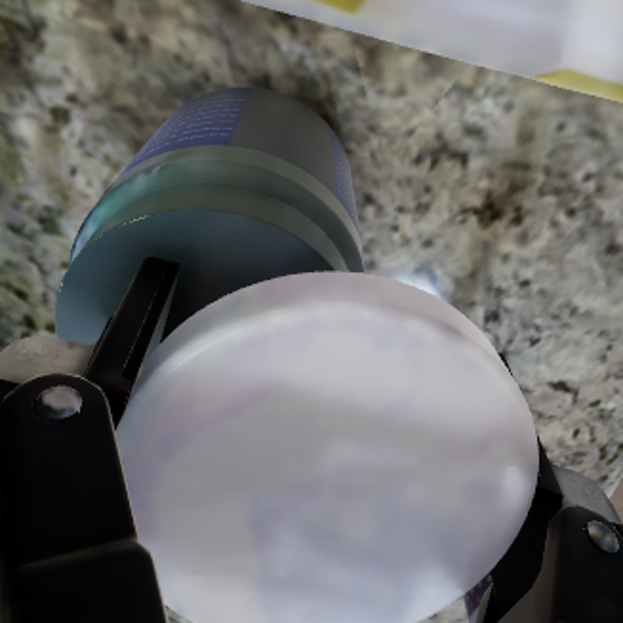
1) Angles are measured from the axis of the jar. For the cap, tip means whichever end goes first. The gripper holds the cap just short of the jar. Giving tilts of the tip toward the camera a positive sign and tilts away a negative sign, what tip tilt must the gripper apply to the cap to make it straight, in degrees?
+9.9°

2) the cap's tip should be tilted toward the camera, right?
yes

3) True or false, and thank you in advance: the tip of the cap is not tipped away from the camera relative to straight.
False

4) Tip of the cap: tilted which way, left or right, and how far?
1.8° to the left

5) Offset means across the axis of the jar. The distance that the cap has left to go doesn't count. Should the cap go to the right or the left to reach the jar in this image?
The left

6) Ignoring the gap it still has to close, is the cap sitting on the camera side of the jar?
No

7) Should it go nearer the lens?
Yes
